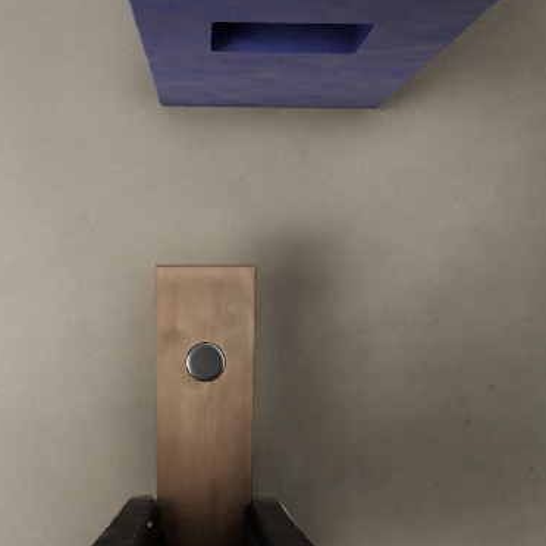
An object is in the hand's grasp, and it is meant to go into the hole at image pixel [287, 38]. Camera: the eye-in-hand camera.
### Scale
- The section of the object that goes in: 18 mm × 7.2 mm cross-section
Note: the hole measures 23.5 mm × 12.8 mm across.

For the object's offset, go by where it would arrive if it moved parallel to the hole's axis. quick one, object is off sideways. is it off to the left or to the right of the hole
to the left

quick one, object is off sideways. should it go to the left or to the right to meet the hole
to the right

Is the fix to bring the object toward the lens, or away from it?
Toward the lens, 7.3 mm.

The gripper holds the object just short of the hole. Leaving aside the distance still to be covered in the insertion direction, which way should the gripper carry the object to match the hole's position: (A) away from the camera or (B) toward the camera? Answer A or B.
B

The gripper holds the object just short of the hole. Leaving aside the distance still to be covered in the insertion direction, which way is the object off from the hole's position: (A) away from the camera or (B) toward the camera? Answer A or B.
A

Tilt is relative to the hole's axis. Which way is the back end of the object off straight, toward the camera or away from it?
Toward the camera, by 3°.

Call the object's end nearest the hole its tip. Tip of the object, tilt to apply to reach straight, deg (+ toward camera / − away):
3°

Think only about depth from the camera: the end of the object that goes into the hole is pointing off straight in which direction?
Away from the camera
